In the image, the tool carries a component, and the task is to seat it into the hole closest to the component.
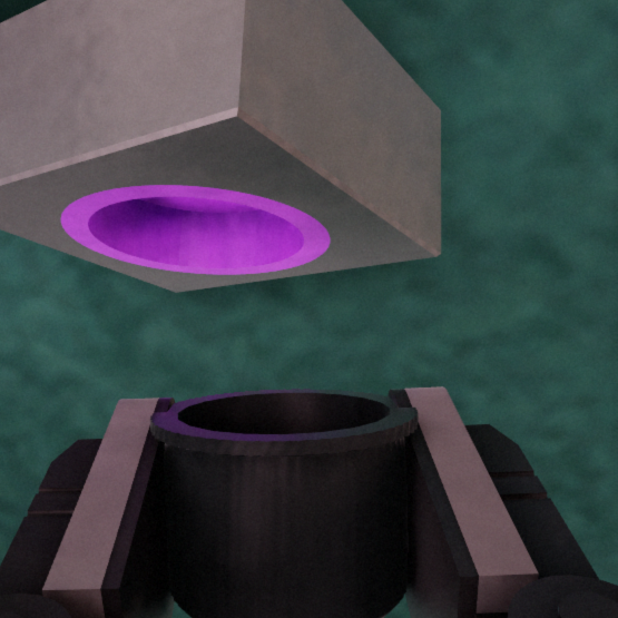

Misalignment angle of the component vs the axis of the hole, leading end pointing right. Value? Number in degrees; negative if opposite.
-5
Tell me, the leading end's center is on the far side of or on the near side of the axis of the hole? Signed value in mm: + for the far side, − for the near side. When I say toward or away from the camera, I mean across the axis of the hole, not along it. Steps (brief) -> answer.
Leading end at [283, 410], hole at [197, 237]
Gap along the axis ≈ 27.7 mm
Pushed straight in, it lands at [293, 194]
Its miss has a component of 48.9 px to the near side
Scale that way ≈ 2.47 px/mm
Offset = 48.9 / 2.47 = 19.8 mm
Final answer: -19.8
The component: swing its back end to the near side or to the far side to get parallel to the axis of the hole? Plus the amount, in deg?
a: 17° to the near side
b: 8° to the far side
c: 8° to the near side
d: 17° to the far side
a
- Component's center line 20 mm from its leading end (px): [288, 573]
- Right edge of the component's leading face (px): [414, 406]
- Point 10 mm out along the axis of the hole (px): [192, 300]
